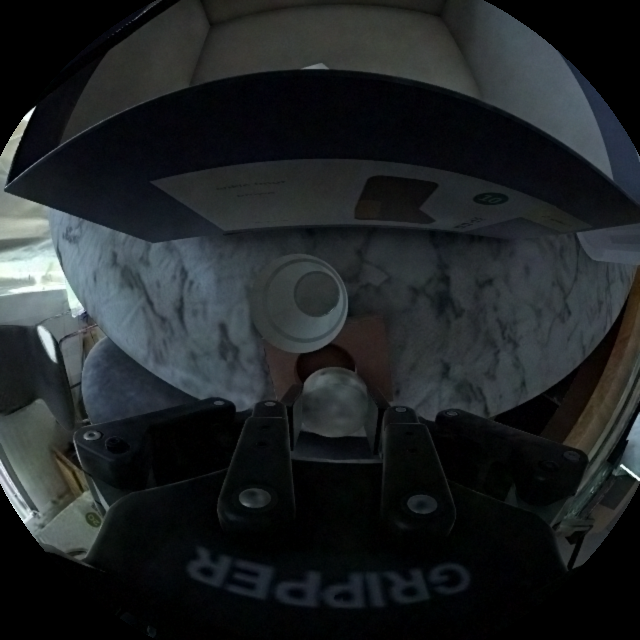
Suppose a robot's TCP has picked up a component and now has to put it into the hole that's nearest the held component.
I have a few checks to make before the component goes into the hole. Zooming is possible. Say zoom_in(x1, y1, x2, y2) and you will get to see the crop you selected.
zoom_in(250, 310, 410, 470)
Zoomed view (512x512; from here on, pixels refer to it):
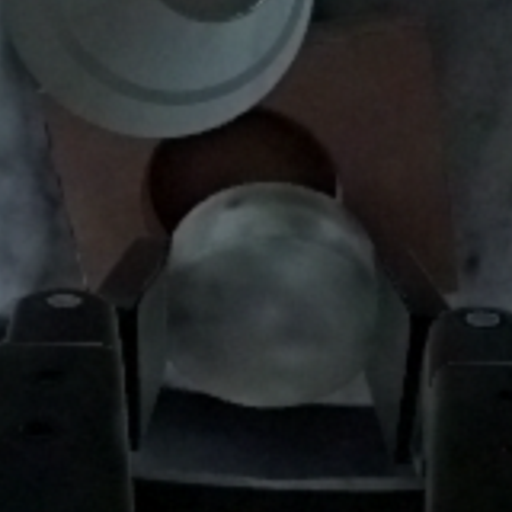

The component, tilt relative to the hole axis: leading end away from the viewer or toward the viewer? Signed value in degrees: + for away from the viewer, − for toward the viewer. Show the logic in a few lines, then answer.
If it were straight, the component would be seen about 26° from end-on
It's seen about 36° from end-on
Its tail end leans 36 - 26 = 10° away from the viewer, so its leading end points toward the viewer
Answer: -10

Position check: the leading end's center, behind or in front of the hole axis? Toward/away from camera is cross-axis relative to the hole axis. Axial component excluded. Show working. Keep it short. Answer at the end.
Leading end at [270, 271], hole at [240, 202]
Gap along the axis ≈ 11.6 mm
Pushed straight in, it lands at [271, 245]
Its miss has a component of 40.6 px away from the viewer
Scale that way ≈ 4.92 px/mm
Offset = 40.6 / 4.92 = 8.3 mm
Answer: behind

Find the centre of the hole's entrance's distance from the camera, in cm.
14.8 cm

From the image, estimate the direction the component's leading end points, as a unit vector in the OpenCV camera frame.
[0.08, -0.32, 0.94]

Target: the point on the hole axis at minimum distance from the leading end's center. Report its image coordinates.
[237, 226]

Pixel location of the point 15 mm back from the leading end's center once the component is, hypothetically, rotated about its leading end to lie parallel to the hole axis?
[269, 312]

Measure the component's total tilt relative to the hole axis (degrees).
11°
